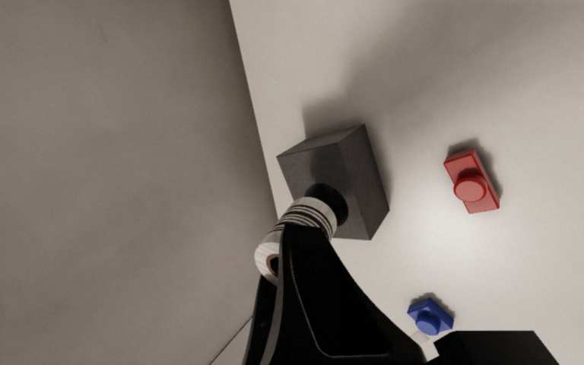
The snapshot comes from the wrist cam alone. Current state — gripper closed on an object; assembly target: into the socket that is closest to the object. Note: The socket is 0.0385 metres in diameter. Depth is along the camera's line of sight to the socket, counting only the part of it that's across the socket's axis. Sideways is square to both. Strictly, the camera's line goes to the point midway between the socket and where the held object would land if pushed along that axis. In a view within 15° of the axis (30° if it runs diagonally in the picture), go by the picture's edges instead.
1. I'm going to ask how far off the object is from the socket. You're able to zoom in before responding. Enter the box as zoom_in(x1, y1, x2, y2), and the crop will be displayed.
zoom_in(280, 130, 430, 280)
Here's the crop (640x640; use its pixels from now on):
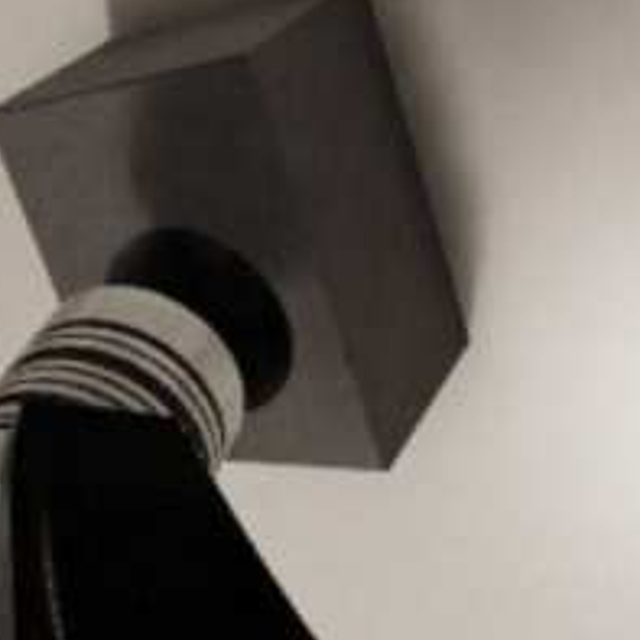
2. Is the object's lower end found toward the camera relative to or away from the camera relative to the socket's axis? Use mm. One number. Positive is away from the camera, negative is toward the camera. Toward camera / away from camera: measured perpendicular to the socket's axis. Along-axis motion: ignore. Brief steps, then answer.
Leading end at [138, 379], socket at [194, 323]
Gap along the axis ≈ 27.7 mm
Pushed straight in, it lands at [222, 294]
Its miss has a component of 40.3 px toward the camera
Scale that way ≈ 4.12 px/mm
Offset = 40.3 / 4.12 = 9.8 mm
Answer: -9.8
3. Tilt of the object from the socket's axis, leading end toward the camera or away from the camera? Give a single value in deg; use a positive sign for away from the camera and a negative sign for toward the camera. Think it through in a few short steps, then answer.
Leading end at [138, 379]
10 mm back along its center line: [115, 417]
If it were straight, that would be at [103, 414]
The difference has a component of 5.8 px toward the camera
At about 4.24 px/mm, that's 5.8 / 4.24 = 1.4 mm
Its back end leans asin(1.4 / 10) = 8° that way, so its leading end points away from the camera
Answer: 8
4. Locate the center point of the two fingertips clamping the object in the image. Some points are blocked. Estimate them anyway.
[32, 511]
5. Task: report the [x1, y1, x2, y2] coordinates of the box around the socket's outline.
[105, 228, 292, 414]
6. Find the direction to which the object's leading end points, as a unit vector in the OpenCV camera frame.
[0.41, -0.45, 0.79]
